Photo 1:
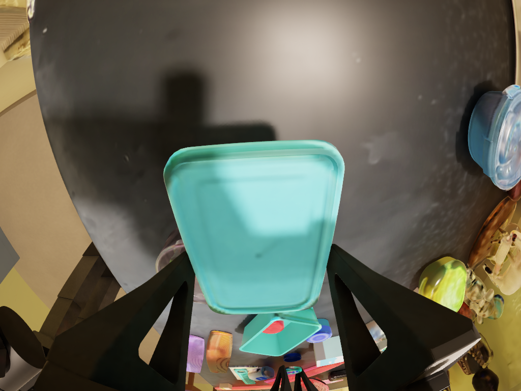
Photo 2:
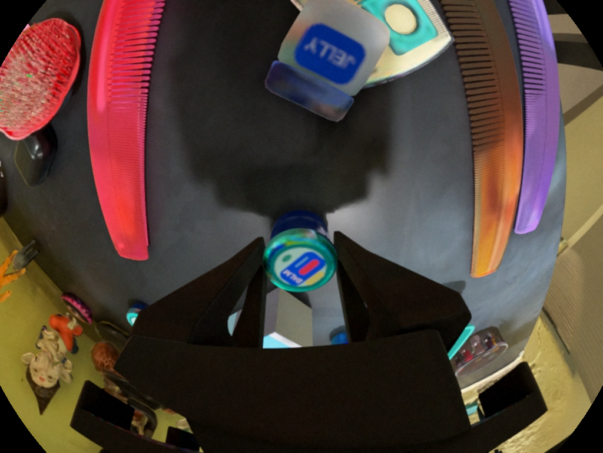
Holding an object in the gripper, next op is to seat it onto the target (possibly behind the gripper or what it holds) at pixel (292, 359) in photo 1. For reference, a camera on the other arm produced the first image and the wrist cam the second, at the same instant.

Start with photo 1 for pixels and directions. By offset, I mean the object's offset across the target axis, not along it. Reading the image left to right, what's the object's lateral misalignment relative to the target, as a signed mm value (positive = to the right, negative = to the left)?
-2.9 mm
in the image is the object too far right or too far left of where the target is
too far left
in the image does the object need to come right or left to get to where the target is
right
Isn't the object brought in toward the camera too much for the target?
No
